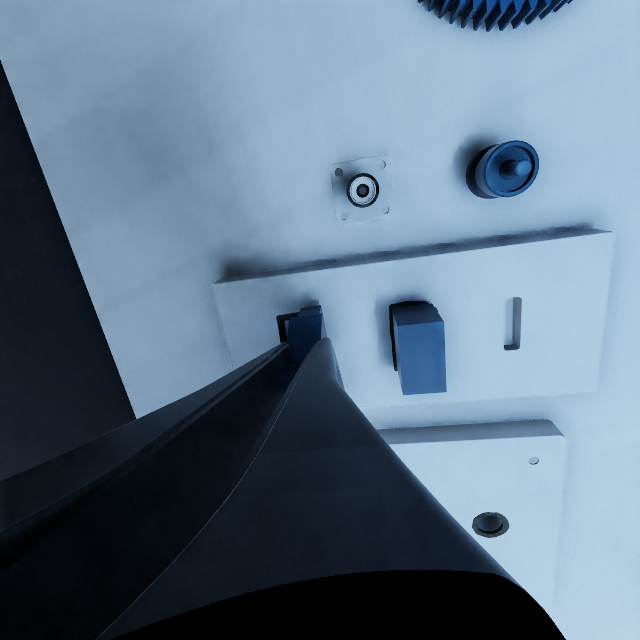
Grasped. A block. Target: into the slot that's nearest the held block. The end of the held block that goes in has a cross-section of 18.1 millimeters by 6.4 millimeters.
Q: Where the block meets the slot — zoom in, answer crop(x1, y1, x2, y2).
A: crop(240, 240, 390, 390)
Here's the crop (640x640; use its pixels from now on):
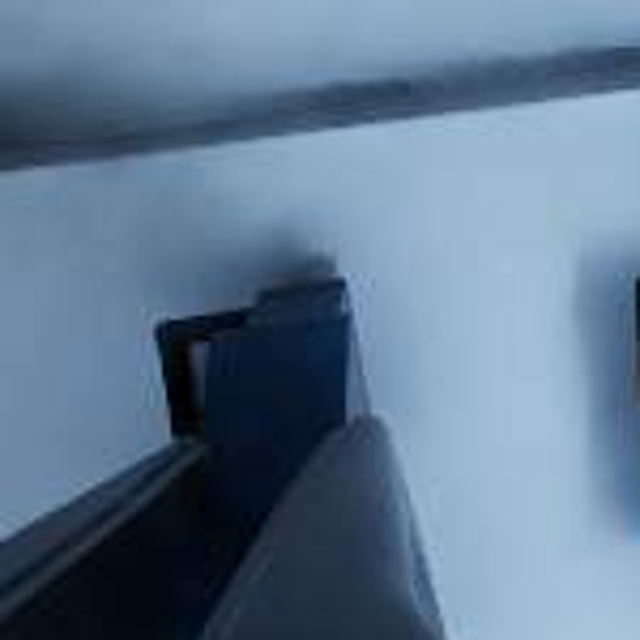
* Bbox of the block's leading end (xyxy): [258, 278, 389, 509]
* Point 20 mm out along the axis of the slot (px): (204, 581)
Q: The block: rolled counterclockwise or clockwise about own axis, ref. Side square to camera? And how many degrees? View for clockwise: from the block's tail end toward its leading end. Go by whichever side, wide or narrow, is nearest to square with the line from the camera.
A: 21.7 degrees counterclockwise
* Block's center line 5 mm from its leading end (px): (318, 429)
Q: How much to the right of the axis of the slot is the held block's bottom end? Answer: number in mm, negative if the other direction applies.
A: +3.6
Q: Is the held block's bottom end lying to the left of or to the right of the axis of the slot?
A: Right
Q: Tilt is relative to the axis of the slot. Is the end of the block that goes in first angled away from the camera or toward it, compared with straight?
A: toward
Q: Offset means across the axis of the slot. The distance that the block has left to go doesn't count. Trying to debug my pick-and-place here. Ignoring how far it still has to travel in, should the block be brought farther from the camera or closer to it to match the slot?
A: Farther
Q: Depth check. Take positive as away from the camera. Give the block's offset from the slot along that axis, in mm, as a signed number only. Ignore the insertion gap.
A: -8.0
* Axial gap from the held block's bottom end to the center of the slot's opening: 3.4 mm
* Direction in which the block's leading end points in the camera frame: [0.09, -0.41, 0.91]
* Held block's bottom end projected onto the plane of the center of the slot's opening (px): (330, 380)
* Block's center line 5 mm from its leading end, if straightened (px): (317, 424)
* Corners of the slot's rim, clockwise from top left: (184, 343), (281, 333), (320, 561), (228, 569)
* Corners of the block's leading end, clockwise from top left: (258, 290), (346, 278), (389, 499), (306, 509)
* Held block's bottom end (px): (325, 397)
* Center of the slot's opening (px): (254, 455)
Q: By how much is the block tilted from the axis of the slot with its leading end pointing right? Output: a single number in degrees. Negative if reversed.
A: -2.3
